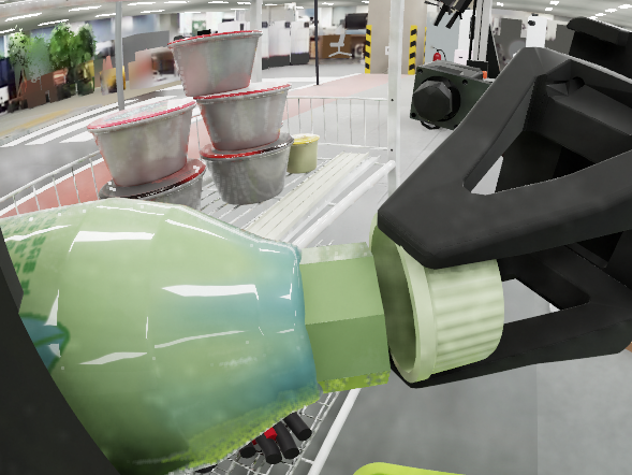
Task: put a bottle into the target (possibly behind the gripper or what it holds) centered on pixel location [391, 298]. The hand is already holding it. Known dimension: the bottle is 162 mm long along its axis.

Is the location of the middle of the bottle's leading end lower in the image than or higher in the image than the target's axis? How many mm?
2.1 mm lower

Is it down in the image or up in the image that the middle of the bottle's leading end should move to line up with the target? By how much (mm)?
2.1 mm up

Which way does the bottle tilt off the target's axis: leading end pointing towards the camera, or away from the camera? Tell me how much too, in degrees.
4.7° towards

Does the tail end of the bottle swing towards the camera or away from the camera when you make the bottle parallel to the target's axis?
Towards

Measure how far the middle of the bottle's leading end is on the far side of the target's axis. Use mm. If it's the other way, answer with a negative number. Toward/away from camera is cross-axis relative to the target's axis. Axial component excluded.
1.2

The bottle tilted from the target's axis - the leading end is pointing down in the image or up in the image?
Down
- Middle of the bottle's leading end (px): (375, 313)
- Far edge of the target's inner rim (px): (377, 301)
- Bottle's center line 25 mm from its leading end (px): (245, 329)
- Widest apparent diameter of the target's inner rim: 152 px
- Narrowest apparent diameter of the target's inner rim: 34 px
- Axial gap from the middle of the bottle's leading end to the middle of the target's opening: 3.2 mm
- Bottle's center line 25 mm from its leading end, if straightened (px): (245, 338)
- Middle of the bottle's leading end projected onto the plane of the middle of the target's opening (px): (392, 309)
